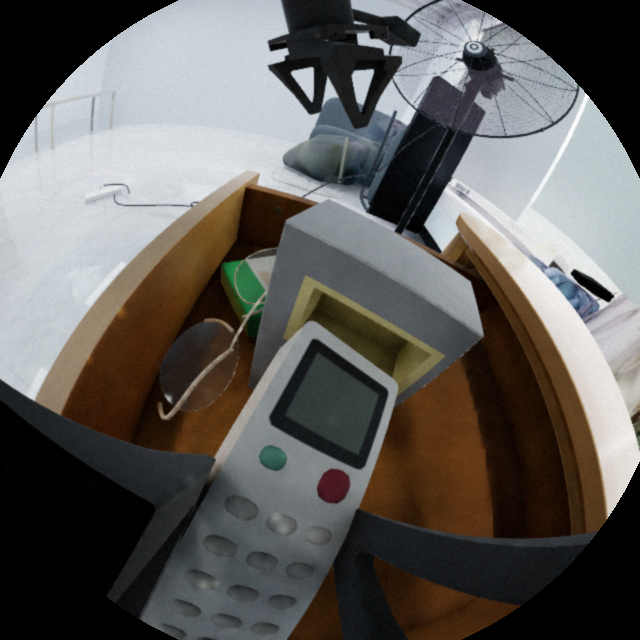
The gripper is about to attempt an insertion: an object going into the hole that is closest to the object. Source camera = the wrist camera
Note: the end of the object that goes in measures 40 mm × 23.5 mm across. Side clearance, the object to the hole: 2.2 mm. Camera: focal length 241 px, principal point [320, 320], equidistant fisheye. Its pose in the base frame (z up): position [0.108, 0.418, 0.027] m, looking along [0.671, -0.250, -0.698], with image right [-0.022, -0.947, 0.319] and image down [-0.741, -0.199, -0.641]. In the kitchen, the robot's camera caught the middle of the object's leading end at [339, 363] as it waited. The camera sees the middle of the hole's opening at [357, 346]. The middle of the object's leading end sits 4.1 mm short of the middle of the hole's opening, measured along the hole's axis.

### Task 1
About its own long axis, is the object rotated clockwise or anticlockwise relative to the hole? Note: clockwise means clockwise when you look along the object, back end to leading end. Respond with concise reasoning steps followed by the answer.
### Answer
Across its leading end, its midline runs from [295, 332] to [377, 390]
Matched to the hole, that would run from [291, 338] to [384, 386]
So it's rolled about 14° clockwise
=> clockwise
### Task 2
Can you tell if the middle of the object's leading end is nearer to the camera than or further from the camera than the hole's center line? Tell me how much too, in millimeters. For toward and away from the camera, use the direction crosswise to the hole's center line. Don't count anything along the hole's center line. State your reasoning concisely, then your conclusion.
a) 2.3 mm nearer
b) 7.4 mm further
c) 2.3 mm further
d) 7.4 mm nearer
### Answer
Leading end at [339, 363], hole at [357, 346]
Gap along the axis ≈ 4.1 mm
Pushed straight in, it lands at [342, 355]
Its miss has a component of 13.7 px further from the camera
Scale that way ≈ 1.85 px/mm
Offset = 13.7 / 1.85 = 7.4 mm
=> b
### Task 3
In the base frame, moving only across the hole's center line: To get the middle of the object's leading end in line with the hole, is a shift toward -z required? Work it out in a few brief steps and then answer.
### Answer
Move to the right ≈ 3.4 mm, along [-0.42, -0.90, 0.16]
Move further from the camera ≈ -7.4 mm, along [-0.07, -0.14, -0.99]
z: 3.4 × 0.16 + -7.4 × -0.99 = 7.9 mm
=> no
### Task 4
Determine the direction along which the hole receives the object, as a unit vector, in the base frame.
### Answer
[0.91, -0.42, 0.00]
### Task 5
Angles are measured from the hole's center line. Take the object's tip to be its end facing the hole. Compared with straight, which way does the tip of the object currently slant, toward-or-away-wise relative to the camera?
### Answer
Toward the camera
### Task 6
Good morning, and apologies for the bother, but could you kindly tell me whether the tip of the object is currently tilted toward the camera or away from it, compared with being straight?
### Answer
Toward
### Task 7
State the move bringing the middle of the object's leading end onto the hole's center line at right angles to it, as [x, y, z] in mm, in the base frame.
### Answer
[-0.9, -2.0, 7.9]
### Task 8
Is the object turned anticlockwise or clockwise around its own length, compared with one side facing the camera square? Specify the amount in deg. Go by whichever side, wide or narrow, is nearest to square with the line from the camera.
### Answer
22 degrees clockwise
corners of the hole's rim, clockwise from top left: [314, 287], [431, 354], [388, 392], [293, 338]
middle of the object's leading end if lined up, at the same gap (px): [353, 355]
